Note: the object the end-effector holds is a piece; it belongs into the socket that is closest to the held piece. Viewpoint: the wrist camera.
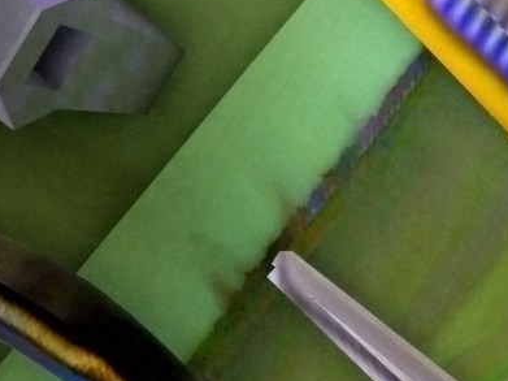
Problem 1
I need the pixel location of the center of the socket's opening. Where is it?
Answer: x=58, y=58
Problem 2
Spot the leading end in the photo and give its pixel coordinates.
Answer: x=278, y=262
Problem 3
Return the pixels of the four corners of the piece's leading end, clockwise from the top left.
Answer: x=280, y=250, x=293, y=251, x=276, y=273, x=262, y=273
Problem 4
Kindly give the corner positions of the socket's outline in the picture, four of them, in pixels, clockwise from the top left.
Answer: x=59, y=24, x=93, y=34, x=57, y=90, x=23, y=84
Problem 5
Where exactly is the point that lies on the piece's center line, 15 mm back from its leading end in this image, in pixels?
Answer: x=364, y=336
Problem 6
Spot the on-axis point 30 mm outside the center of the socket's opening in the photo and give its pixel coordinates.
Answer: x=244, y=216
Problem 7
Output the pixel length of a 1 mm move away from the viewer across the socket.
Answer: 3.9
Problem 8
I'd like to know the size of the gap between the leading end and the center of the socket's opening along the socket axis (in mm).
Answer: 34.4
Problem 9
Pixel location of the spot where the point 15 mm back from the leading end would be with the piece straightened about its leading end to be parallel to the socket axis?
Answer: x=364, y=335
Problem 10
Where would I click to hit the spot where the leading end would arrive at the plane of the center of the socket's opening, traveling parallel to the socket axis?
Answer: x=77, y=92
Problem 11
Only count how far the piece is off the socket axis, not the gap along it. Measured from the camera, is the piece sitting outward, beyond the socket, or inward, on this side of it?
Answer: Outward
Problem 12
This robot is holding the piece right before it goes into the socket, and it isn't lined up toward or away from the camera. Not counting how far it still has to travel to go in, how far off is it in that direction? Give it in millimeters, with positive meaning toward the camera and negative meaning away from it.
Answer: -9.6 mm
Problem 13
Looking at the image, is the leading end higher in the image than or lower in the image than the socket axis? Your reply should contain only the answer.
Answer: Lower
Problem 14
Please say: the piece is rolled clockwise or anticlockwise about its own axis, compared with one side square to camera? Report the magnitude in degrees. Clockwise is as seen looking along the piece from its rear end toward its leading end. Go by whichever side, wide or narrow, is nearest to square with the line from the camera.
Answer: 11 degrees anticlockwise
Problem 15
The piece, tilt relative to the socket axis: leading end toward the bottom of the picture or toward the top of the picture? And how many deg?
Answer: 0 degrees
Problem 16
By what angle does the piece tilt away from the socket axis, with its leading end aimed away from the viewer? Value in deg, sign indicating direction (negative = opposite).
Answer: -1
